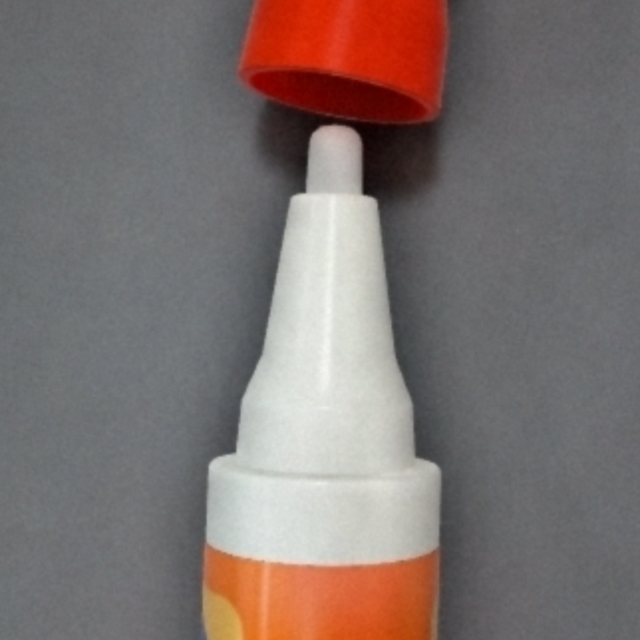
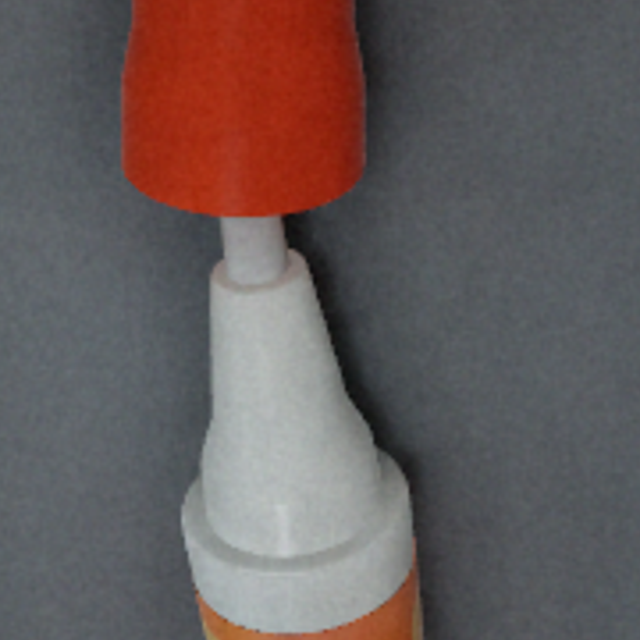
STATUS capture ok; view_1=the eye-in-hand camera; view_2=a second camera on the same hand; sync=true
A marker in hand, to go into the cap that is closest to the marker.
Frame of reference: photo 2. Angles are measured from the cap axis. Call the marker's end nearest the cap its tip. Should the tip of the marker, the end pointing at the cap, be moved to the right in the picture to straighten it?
Yes

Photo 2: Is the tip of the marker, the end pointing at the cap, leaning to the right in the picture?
No
